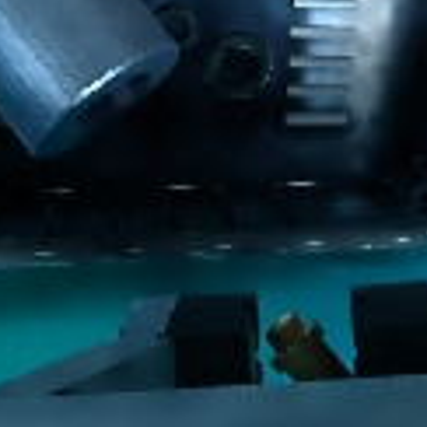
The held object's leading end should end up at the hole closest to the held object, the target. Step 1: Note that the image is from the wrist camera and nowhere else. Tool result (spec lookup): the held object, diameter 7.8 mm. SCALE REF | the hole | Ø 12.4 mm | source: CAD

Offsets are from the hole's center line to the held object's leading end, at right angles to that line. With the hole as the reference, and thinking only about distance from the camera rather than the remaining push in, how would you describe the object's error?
Further from the camera than the target
